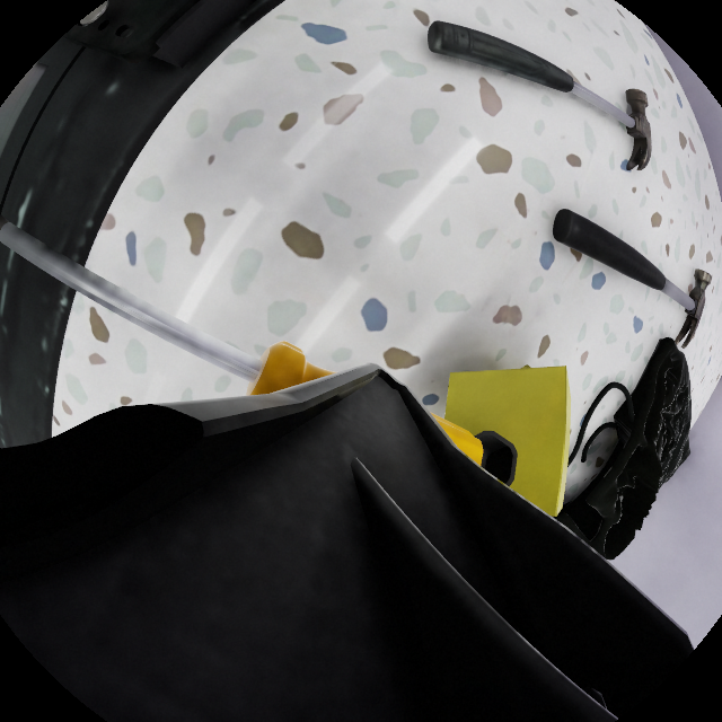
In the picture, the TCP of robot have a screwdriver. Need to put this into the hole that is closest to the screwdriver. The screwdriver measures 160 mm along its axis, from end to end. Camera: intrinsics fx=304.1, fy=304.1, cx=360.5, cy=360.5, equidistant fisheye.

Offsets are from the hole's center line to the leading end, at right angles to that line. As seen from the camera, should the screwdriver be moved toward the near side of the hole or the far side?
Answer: near
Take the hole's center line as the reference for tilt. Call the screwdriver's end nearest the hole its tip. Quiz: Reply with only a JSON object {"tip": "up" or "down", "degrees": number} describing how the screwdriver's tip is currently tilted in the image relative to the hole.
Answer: {"tip": "down", "degrees": 3.7}
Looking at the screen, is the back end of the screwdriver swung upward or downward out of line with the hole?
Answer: upward
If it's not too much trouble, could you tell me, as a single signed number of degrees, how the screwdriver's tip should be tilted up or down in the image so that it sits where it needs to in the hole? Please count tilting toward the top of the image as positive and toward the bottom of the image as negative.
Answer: +3.7°
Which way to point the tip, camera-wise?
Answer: Away from the camera.
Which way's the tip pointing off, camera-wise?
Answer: Toward the camera.
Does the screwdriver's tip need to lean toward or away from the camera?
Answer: It needs to lean away from the camera.
